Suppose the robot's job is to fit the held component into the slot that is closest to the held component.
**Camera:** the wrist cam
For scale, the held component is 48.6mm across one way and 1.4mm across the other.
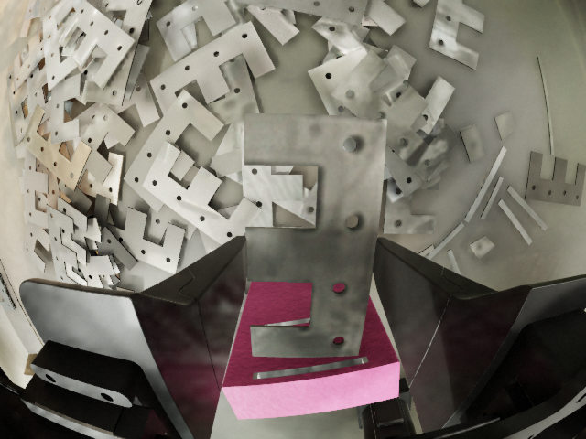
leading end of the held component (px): (305, 356)
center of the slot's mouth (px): (309, 369)
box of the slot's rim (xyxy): [257, 357, 363, 378]
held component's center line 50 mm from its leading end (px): (311, 258)
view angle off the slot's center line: 45 degrees
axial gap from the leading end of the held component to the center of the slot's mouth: 10.6 mm
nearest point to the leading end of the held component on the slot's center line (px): (306, 354)
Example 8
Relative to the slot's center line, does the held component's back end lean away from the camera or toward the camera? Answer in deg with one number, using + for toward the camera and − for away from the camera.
3
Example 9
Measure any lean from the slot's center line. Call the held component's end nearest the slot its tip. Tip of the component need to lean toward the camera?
Yes
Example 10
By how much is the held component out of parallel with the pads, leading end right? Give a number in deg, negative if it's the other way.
0
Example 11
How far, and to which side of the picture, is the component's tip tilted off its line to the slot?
12° to the left
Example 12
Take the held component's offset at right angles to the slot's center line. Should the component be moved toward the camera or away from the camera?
away from the camera
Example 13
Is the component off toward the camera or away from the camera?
toward the camera
